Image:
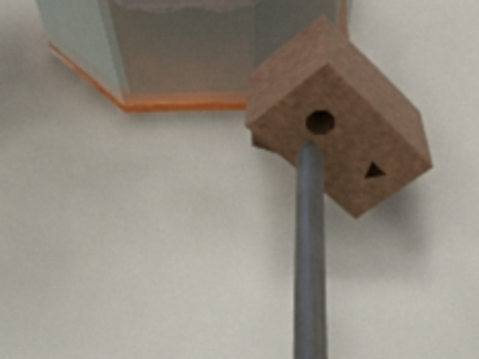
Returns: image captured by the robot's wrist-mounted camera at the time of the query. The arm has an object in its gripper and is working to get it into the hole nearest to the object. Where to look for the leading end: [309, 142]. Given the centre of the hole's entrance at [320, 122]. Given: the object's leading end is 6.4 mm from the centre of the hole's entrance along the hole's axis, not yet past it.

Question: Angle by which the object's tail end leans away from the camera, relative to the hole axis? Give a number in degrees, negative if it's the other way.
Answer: 0
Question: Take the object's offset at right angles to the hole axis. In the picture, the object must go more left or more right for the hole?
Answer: More right
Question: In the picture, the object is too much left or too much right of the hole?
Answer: Too much left
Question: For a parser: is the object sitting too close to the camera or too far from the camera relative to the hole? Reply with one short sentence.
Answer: It is too far from the camera.
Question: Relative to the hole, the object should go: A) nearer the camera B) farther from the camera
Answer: A
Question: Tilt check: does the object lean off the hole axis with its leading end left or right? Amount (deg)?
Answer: 1 deg right
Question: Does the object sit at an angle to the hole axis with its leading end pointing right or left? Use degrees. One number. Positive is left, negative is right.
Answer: -1
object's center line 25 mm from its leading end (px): [309, 205]
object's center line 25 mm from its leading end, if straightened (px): [311, 206]
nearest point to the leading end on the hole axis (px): [321, 136]
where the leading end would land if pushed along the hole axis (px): [309, 128]
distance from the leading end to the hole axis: 3 mm
